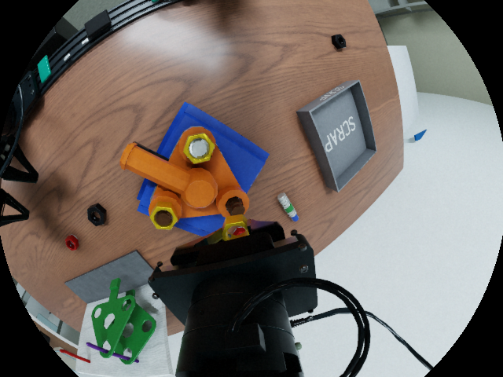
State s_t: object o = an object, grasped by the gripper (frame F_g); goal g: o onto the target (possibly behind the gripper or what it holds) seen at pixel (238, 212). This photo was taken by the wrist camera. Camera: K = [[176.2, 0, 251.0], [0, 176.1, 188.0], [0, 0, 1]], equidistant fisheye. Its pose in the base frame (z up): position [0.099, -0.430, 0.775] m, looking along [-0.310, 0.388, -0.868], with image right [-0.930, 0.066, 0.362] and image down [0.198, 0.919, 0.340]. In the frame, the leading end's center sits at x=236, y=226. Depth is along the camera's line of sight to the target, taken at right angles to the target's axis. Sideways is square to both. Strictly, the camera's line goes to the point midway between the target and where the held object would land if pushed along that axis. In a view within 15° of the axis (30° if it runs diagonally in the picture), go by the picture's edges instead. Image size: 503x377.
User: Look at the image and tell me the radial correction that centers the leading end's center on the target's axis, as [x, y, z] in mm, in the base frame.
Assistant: [-10.2, -1.6, 0.0]
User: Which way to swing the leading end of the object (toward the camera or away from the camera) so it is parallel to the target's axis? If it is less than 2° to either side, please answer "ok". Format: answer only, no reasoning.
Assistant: toward
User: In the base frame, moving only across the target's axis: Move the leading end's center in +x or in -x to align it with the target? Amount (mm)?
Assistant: -x, 10.2 mm
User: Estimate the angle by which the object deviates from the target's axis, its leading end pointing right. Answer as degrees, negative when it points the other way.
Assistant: 14
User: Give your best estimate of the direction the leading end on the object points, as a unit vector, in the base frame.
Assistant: [-0.28, 0.04, -0.96]
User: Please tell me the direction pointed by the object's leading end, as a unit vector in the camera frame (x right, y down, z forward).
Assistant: [-0.09, -0.34, 0.94]
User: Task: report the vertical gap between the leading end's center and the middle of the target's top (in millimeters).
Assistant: 26.5 mm
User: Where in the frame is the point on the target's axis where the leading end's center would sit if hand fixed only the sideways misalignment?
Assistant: x=245, y=223
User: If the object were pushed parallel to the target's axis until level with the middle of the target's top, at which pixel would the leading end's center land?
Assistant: x=230, y=215
